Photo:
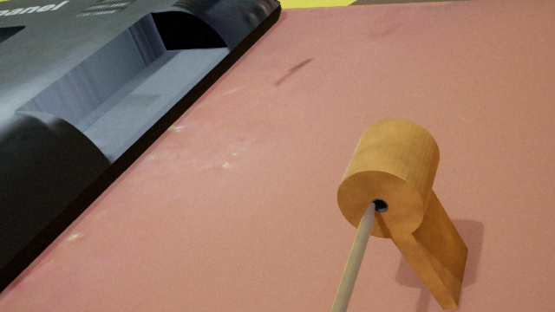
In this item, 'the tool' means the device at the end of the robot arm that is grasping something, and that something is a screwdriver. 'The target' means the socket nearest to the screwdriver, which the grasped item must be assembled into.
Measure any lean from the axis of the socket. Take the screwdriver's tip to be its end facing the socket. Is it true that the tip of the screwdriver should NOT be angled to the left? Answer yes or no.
yes
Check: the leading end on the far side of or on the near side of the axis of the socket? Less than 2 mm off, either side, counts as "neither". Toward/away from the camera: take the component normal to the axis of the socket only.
neither
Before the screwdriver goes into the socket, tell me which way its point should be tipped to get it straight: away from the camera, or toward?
Away
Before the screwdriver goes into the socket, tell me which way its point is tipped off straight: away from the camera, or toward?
Toward
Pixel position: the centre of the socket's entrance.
[379, 205]
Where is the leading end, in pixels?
[372, 204]
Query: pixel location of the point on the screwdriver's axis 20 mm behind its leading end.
[358, 248]
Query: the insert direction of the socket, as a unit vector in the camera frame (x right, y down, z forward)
[0.34, -0.58, 0.74]
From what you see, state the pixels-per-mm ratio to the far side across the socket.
2.3
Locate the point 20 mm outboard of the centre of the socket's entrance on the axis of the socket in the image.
[364, 247]
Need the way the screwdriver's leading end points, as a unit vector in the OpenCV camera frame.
[0.32, -0.62, 0.71]
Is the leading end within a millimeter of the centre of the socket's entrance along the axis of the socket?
Yes
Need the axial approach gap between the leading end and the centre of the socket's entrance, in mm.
0 mm
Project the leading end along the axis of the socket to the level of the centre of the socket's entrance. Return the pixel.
[372, 204]
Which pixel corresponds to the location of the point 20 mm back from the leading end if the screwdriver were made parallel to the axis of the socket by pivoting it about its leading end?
[357, 246]
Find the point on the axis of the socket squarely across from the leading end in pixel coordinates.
[379, 205]
